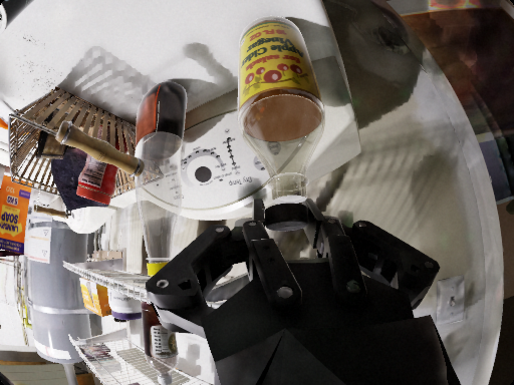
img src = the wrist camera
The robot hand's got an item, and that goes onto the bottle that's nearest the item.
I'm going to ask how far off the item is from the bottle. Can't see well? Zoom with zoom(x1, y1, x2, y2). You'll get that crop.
zoom(240, 150, 350, 260)
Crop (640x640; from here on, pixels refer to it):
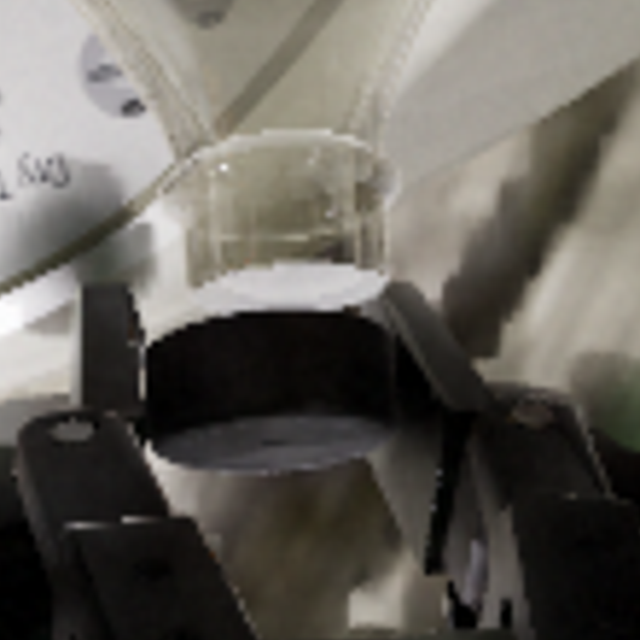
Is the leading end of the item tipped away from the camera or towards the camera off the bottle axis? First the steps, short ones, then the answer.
If it were straight, the item would be seen about 78° from end-on
It's seen about 72° from end-on
Its tail end leans 78 - 72 = 6° towards the camera, so its leading end points away from the camera
=> Away
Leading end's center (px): (267, 351)
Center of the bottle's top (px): (289, 292)
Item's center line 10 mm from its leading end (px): (273, 432)
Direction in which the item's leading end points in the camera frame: [-0.02, -0.92, 0.40]
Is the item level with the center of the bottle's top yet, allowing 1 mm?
No
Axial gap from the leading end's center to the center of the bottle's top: 5.8 mm
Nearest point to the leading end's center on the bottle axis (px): (293, 341)
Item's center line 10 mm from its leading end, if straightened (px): (273, 434)
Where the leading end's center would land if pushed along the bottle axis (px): (263, 304)
